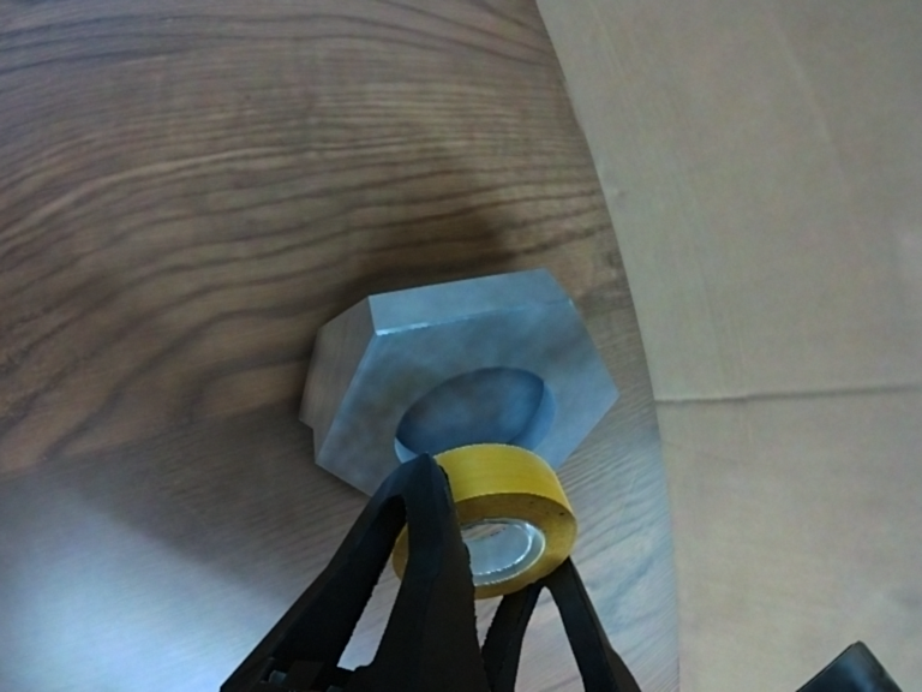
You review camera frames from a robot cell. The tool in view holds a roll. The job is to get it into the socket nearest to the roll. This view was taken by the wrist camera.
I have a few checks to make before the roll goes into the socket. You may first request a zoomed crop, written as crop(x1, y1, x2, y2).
crop(250, 262, 680, 692)
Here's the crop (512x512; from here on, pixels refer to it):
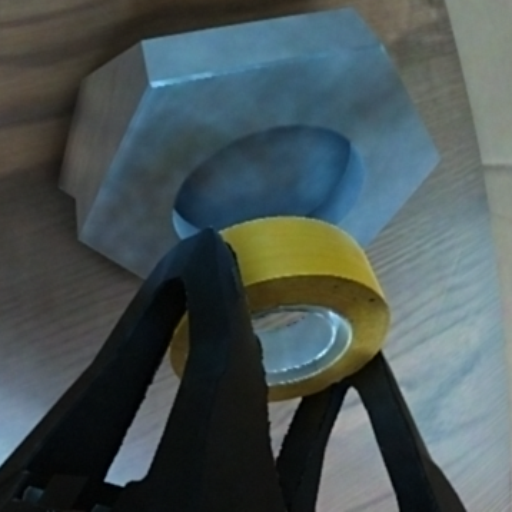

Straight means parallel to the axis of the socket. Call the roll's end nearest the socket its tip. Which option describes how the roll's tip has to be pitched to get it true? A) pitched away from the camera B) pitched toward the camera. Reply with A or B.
B

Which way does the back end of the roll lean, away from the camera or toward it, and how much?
Toward the camera, 9.7 degrees.

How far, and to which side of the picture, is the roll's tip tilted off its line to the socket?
3.3° to the right

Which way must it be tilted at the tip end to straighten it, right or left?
left
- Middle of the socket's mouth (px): (271, 201)
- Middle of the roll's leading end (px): (268, 292)
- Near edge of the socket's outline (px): (249, 133)
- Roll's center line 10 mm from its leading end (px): (275, 321)
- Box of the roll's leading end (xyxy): [165, 215, 367, 350]
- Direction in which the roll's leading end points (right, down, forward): [-0.16, -0.49, 0.86]
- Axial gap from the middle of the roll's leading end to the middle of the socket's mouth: 29.9 mm
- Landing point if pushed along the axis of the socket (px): (240, 209)
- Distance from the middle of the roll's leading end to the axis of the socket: 9.7 mm
